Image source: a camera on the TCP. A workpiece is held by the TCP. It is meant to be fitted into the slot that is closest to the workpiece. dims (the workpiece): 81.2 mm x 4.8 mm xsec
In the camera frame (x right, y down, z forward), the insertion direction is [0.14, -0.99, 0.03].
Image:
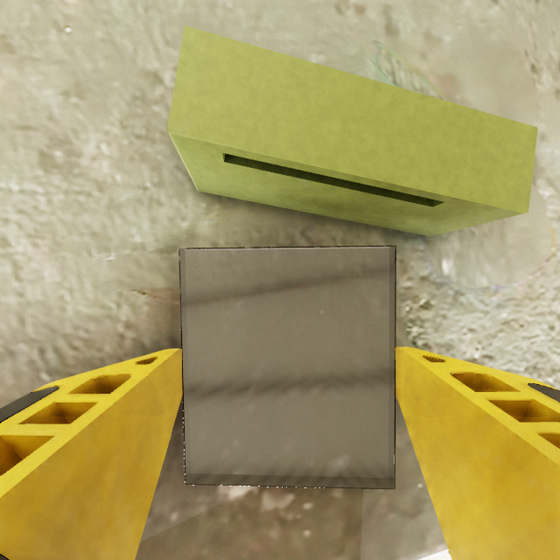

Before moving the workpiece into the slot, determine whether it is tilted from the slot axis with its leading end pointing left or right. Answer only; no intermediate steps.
Left
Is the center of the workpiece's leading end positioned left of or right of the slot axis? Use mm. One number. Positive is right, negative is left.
-16
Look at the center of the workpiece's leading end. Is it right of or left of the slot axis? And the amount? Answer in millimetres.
16 mm left
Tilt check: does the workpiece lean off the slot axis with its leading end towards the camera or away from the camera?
Towards
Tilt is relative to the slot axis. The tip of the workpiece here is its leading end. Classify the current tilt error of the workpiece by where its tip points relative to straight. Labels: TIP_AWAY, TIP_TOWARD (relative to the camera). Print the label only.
TIP_TOWARD
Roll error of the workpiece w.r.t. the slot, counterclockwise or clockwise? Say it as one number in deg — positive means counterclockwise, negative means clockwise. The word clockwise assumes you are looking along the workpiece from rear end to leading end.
9
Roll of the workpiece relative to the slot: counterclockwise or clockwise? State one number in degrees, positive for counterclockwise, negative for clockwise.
9
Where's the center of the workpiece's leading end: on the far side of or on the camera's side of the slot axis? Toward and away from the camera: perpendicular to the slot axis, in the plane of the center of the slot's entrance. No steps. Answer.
Far side
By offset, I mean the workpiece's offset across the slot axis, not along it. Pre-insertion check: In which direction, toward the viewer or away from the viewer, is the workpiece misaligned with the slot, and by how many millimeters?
Away from the viewer, 4 mm
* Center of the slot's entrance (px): [338, 182]
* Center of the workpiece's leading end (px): [286, 247]
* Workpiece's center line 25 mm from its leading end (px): [287, 312]
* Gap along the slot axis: 25 mm
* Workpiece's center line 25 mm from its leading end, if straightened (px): [277, 312]
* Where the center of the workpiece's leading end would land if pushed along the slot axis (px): [296, 183]
